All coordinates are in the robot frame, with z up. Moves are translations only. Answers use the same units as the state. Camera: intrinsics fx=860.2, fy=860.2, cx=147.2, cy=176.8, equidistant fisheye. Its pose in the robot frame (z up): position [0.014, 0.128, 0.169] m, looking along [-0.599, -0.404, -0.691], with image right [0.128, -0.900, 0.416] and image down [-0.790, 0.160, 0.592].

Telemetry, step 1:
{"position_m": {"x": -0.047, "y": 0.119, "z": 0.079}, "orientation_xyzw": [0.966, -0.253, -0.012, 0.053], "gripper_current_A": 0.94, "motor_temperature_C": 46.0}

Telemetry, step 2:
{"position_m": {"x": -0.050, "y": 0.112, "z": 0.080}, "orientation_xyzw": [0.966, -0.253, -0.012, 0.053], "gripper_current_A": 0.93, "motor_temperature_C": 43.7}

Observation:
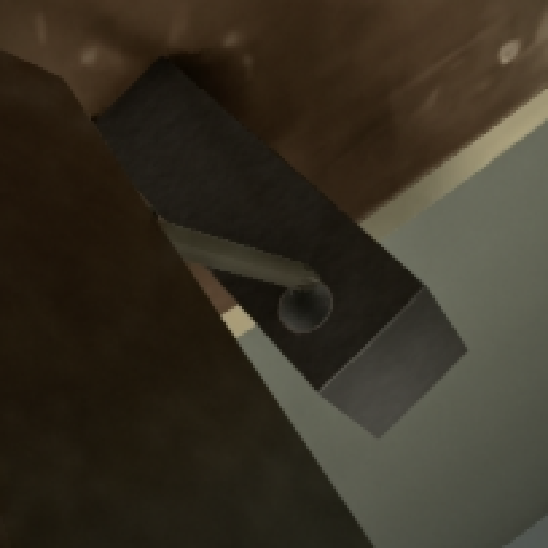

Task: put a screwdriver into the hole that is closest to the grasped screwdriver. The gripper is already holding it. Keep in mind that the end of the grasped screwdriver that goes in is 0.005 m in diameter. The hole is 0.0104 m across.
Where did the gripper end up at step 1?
{"x": -0.047, "y": 0.119, "z": 0.079}
